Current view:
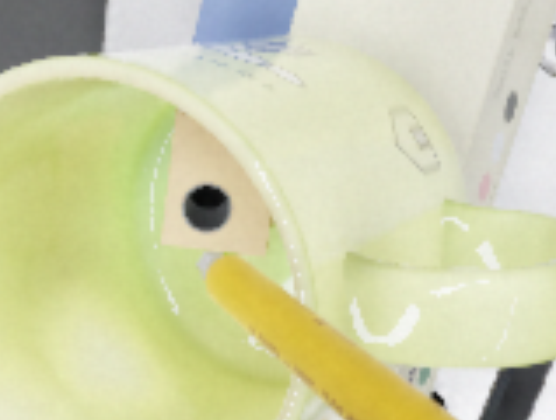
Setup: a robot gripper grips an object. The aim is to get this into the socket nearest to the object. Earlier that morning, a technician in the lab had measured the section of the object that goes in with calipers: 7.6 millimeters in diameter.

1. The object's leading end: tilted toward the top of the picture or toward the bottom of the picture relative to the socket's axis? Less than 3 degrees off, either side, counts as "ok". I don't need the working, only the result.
ok
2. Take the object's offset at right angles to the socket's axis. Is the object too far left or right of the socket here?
right
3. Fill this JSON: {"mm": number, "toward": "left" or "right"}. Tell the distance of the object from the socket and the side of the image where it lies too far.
{"mm": 1.2, "toward": "right"}
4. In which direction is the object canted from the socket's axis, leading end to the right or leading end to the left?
Left
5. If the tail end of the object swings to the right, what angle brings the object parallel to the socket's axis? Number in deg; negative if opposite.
-15
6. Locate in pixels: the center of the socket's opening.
(206, 208)
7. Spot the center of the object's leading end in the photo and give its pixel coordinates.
(209, 264)
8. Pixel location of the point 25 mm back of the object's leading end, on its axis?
(255, 301)
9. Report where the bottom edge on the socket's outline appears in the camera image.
(206, 230)
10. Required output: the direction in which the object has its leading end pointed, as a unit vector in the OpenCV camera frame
[-0.23, -0.24, 0.94]
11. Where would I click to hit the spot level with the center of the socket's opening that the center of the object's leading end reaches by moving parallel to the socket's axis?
(213, 214)
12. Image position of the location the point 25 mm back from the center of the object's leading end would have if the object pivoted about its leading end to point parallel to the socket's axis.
(207, 302)
